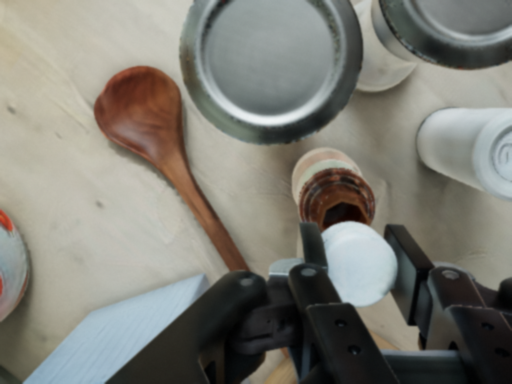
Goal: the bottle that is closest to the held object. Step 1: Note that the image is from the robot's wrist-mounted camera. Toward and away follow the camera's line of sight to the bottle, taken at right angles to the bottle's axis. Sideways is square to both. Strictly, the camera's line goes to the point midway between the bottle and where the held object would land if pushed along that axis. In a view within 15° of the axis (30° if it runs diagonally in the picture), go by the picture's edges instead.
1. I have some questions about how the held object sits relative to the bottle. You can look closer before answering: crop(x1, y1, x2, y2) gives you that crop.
crop(270, 200, 420, 350)
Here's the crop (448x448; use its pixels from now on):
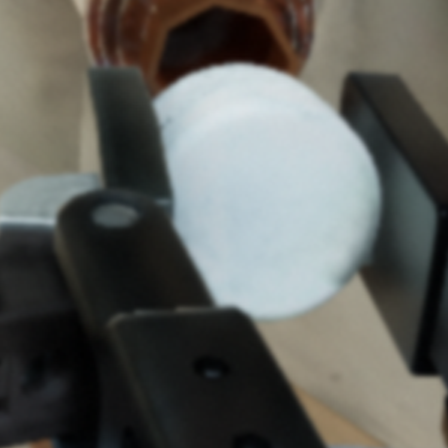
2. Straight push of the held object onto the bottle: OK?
Not yet. Swing the held object's back end 5 degrees left, pivoting on its leading end. Shift the held object 4.0 mm right and 3.3 mm towards the camera. Then guide it straight on.
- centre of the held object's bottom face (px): (234, 171)
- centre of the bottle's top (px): (221, 69)
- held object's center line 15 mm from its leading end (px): (259, 205)
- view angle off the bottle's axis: 16 degrees
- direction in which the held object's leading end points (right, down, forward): [0.01, -0.12, 0.99]
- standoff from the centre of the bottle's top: 35.9 mm
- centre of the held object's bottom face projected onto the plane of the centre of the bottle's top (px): (205, 97)
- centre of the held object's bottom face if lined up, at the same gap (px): (253, 139)
